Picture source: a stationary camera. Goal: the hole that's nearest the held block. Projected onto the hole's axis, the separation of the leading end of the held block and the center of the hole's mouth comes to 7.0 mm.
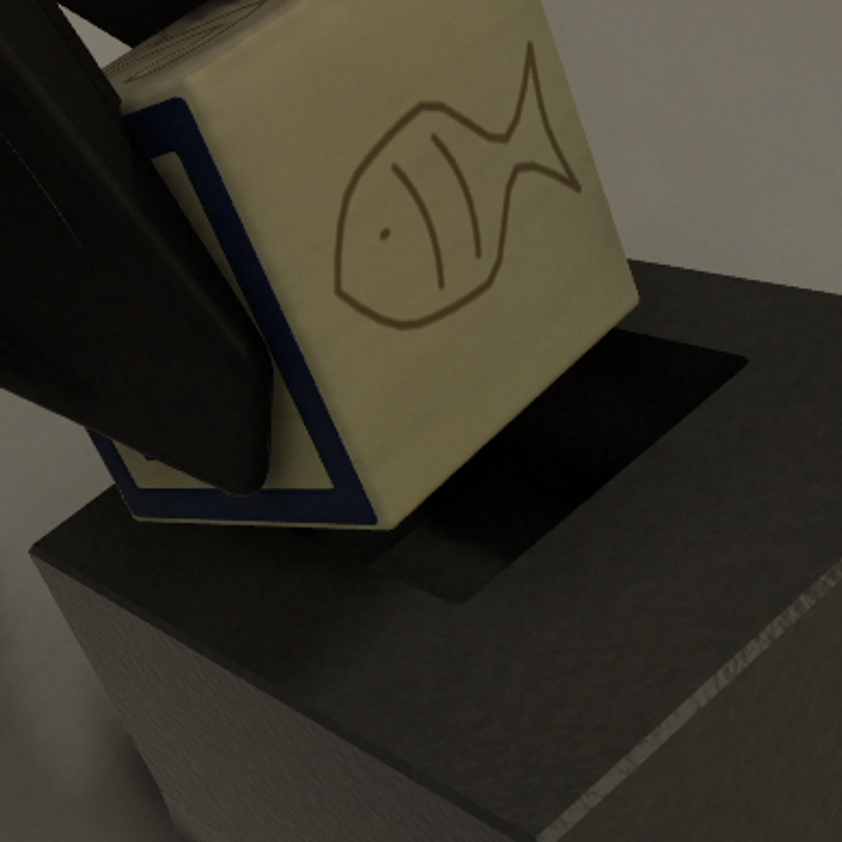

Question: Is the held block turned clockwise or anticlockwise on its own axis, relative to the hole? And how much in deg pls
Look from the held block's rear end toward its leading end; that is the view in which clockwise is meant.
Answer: 8.9° anticlockwise
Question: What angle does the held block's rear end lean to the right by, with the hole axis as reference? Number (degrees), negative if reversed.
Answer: -5.0
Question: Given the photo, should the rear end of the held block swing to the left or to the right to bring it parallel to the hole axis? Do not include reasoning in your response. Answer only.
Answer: right
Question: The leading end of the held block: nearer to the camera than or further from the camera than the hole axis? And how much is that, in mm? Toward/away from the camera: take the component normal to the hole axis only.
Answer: 5.9 mm nearer
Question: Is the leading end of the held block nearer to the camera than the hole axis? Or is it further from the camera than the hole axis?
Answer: nearer
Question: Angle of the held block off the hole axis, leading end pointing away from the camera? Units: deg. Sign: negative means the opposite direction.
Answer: -9.9
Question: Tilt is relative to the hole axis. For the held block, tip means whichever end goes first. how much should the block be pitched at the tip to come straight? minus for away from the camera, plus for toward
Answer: -9.9°
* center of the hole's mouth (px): (461, 430)
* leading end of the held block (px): (375, 419)
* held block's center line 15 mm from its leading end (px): (293, 232)
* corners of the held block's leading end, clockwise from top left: (132, 525), (365, 334), (646, 301), (391, 536)
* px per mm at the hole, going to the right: 12.9
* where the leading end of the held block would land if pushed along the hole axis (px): (401, 494)
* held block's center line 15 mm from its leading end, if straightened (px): (313, 236)
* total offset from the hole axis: 8.4 mm
